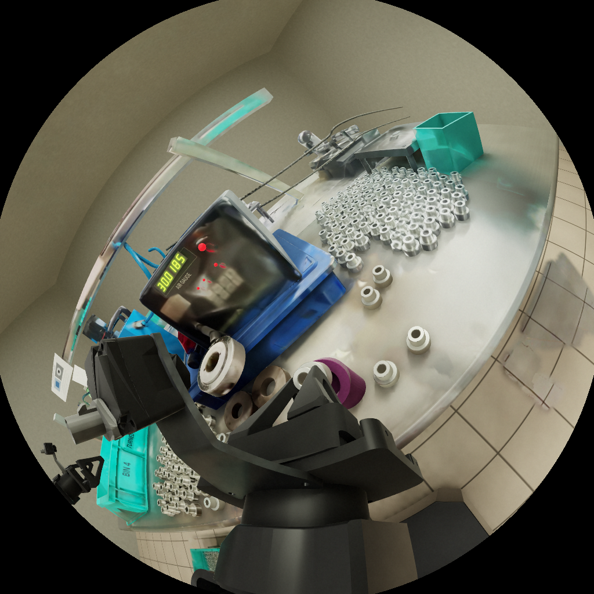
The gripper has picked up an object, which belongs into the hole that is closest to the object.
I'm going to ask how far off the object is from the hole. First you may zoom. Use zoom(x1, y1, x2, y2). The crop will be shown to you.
zoom(270, 340, 370, 440)
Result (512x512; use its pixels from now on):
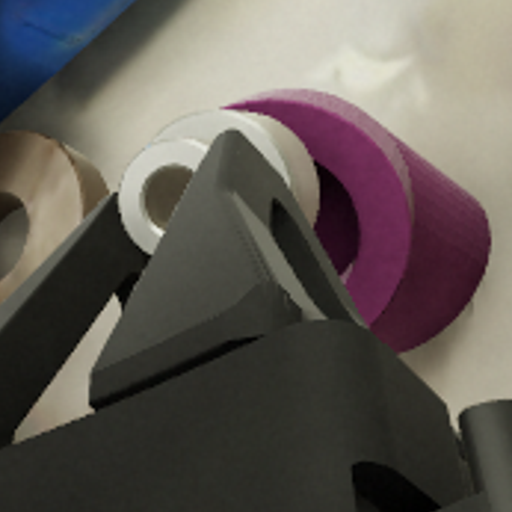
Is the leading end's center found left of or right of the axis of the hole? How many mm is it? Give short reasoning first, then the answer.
Leading end at (238, 194), hole at (270, 235)
Gap along the axis ≈ 7.1 mm
Pushed straight in, it lands at (245, 188)
Its miss has a component of 25.7 px left
Scale that way ≈ 5.53 px/mm
Offset = 25.7 / 5.53 = 4.6 mm
=> left, 4.6 mm
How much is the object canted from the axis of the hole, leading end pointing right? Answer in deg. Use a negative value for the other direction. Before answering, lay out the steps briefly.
Leading end at (238, 194)
20 mm back along its center line: (190, 199)
If it were straight, that would be at (216, 215)
The difference has a component of 26.9 px left
At about 6.32 px/mm, that's 26.9 / 6.32 = 4.3 mm
Its rear end leans asin(4.3 / 20) = 12° that way, so its leading end points right
=> 12
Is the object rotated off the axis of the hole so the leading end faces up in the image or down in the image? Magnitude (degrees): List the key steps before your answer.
Leading end at (238, 194)
20 mm back along its center line: (190, 199)
If it were straight, that would be at (216, 215)
The difference has a component of 14.1 px up in the image
At about 6.19 px/mm, that's 14.1 / 6.19 = 2.3 mm
Its rear end leans asin(2.3 / 20) = 7° that way, so its leading end points down in the image
=> down, 7°
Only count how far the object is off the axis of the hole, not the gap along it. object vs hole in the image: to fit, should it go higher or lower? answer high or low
low
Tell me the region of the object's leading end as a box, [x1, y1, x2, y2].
[162, 112, 318, 277]
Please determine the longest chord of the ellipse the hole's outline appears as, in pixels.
177 px
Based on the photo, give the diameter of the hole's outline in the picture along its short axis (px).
169 px
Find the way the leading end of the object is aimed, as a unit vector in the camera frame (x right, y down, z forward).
[0.46, 0.30, 0.84]
